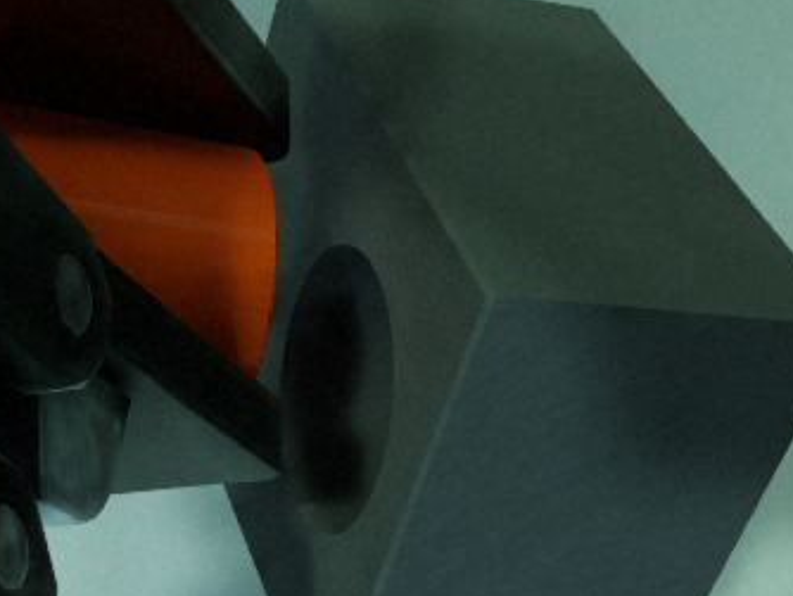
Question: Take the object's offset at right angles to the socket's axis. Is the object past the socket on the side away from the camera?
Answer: No
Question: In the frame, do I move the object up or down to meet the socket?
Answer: down
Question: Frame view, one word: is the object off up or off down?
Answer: up
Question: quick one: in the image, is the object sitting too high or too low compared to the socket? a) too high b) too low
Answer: a
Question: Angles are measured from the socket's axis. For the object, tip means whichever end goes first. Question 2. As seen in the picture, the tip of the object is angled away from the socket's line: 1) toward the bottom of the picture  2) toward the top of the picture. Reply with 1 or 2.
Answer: 1
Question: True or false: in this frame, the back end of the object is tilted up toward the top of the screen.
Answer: True
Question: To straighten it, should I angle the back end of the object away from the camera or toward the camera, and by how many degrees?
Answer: Toward the camera, 3 degrees
